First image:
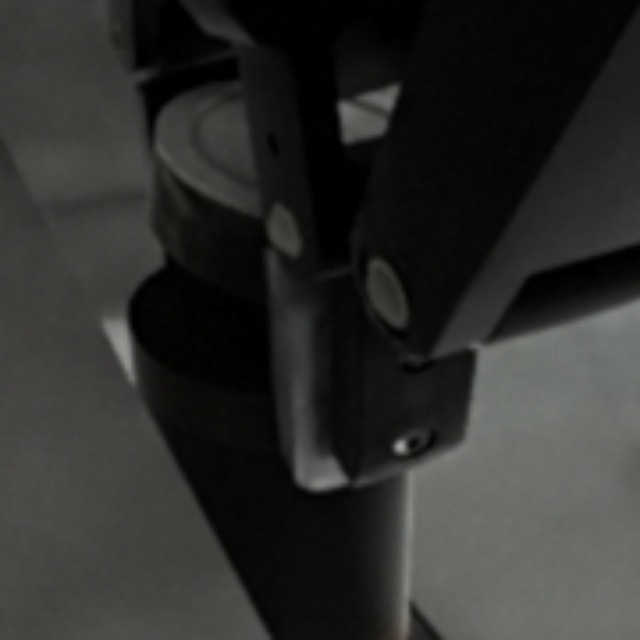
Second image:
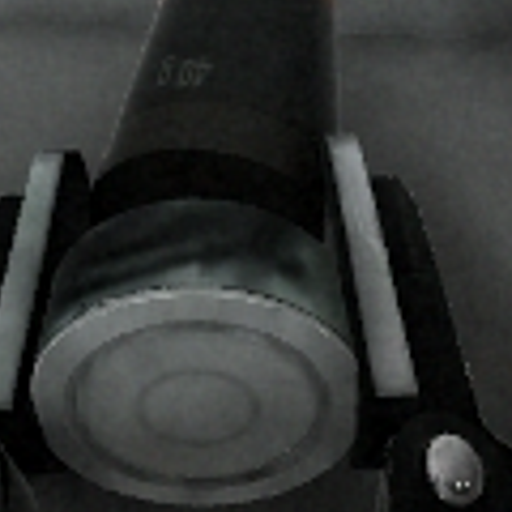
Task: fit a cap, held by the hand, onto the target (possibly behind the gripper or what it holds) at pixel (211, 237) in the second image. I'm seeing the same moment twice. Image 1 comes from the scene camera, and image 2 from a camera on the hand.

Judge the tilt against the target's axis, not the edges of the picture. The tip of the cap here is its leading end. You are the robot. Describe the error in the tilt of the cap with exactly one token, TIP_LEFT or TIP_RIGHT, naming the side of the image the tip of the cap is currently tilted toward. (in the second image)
TIP_LEFT
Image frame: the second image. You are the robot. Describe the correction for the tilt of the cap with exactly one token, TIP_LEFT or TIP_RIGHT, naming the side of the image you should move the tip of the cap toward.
TIP_RIGHT
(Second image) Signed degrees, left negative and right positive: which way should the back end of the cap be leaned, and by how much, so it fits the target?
-8.7°
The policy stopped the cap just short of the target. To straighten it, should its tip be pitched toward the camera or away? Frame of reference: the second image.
Its tip should be pitched toward the camera.
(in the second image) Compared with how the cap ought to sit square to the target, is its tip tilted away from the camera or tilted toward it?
Away from the camera
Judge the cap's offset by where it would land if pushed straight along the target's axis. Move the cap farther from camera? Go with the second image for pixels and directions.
Yes
